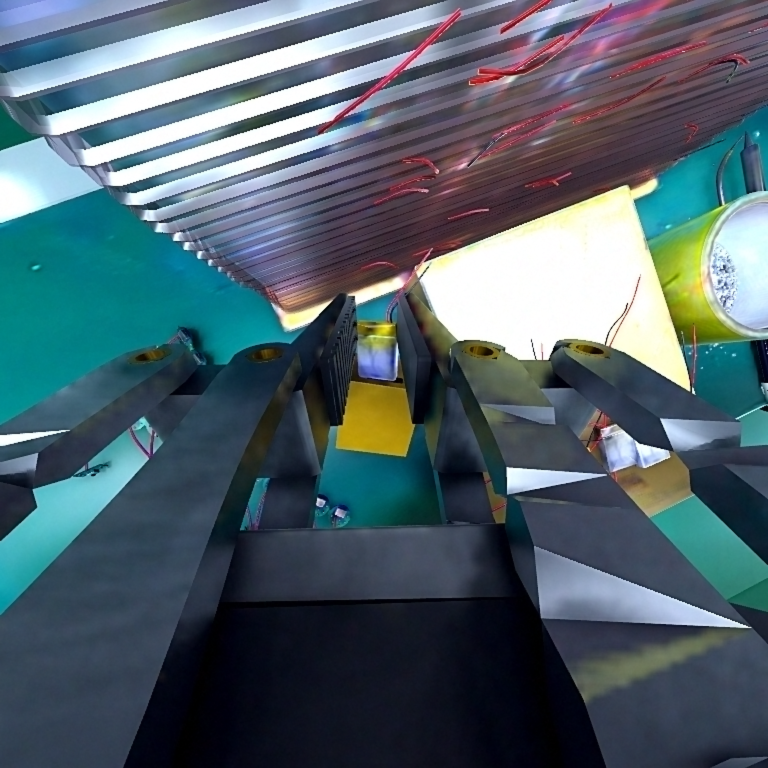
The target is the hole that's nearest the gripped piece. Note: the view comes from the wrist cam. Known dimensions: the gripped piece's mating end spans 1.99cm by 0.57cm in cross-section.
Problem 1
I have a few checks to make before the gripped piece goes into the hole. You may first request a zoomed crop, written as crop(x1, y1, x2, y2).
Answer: crop(270, 240, 490, 460)
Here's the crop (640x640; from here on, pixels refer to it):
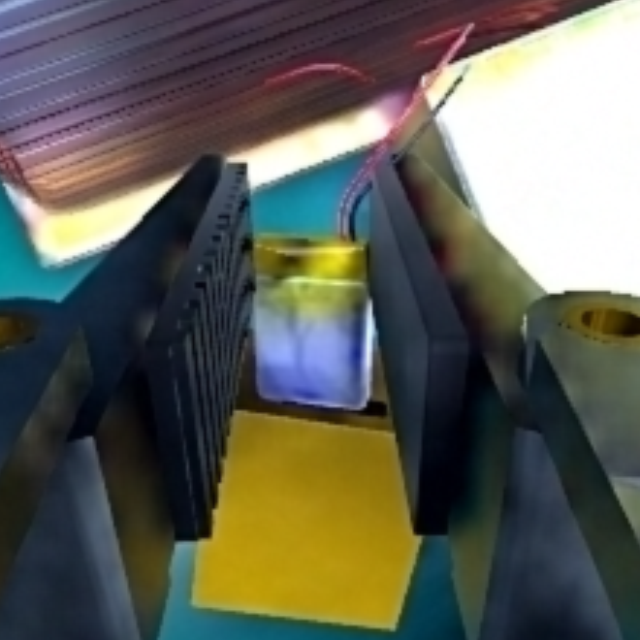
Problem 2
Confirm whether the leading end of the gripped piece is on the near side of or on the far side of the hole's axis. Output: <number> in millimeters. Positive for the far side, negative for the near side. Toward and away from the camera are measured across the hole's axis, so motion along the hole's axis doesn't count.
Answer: -3.9
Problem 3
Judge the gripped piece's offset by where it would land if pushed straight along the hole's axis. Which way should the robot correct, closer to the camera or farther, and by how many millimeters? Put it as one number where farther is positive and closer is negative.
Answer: +3.9 mm
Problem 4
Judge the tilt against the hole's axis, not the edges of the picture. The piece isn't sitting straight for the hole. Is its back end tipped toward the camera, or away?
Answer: Toward
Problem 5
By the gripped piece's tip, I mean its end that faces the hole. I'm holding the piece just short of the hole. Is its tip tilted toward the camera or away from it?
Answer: Away from the camera.
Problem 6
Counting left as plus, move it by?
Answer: -3.2 mm
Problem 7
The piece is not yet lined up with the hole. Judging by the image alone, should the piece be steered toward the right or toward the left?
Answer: Toward the right
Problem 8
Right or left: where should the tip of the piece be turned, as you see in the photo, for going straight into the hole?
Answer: left
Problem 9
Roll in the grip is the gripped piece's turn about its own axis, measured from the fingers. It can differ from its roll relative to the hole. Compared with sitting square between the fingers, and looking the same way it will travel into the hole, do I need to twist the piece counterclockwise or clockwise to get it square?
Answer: counterclockwise
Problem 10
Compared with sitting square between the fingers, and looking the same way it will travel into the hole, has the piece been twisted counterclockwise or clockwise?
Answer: clockwise
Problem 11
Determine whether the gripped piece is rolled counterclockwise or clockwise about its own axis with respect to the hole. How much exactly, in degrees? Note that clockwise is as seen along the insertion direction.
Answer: 14° clockwise
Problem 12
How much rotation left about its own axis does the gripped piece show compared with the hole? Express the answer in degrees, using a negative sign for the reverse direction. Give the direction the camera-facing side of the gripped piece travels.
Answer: +14
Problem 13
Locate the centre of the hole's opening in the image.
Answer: x=331, y=402
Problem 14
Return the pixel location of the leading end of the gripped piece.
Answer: x=314, y=399
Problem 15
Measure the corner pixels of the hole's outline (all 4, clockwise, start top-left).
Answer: x=275, y=385, x=385, y=402, x=389, y=419, x=273, y=402
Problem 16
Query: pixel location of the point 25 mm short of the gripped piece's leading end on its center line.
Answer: x=311, y=263
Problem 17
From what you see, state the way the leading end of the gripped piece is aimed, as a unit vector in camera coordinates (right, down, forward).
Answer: [0.01, 0.88, 0.48]
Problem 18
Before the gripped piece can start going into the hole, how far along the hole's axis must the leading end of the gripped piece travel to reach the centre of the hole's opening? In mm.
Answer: 1.7 mm
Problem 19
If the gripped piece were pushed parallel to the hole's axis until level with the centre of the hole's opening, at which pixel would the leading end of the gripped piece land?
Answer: x=312, y=407
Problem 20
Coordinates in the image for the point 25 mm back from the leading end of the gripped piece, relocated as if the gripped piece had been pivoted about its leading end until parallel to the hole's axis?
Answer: x=338, y=264
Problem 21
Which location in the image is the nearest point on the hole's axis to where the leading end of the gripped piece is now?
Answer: x=333, y=394
